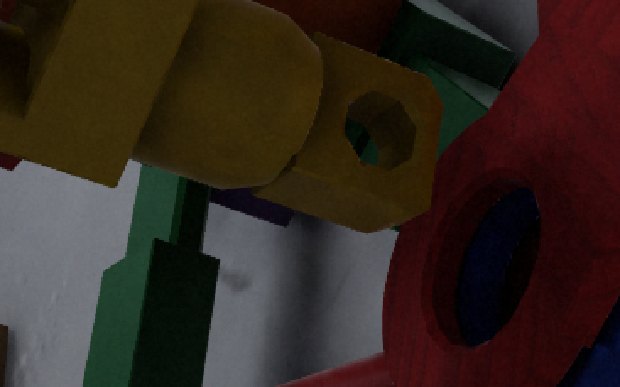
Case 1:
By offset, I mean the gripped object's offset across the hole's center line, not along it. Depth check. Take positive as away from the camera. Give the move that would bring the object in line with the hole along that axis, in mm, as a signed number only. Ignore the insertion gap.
-1
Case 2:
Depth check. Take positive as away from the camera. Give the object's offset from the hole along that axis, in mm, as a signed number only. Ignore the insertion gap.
+1
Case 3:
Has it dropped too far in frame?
No
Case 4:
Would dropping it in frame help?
Yes
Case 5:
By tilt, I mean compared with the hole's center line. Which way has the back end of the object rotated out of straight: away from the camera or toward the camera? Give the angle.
Away from the camera, 4°
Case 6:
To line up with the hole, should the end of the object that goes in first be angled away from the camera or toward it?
away
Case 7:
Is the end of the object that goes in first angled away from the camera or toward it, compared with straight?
toward
